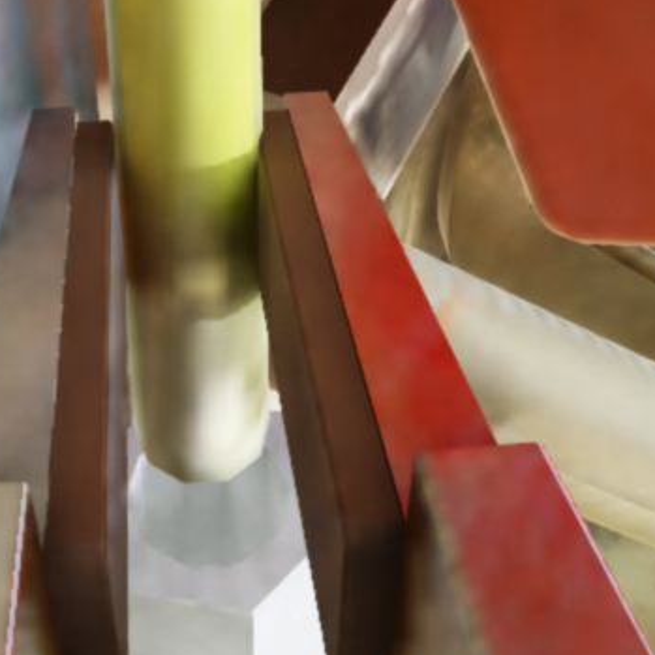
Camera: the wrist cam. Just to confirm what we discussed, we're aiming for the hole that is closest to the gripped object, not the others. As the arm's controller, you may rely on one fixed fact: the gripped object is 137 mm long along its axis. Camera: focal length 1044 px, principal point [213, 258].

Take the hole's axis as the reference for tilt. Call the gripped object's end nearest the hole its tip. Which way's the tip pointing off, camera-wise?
Away from the camera.
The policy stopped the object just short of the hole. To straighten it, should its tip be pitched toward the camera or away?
Its tip should be pitched toward the camera.
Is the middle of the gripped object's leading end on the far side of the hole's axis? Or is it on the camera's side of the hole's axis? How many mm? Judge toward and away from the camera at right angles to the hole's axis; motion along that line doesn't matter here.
Camera's side, 2.9 mm
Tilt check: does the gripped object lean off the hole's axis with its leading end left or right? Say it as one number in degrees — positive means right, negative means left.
0.0
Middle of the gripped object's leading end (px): [202, 423]
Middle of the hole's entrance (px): [207, 492]
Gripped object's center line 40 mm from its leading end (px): [187, 111]
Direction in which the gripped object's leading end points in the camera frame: [0.02, 0.74, 0.68]
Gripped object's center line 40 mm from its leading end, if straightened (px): [186, 98]
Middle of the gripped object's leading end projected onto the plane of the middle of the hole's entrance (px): [206, 513]
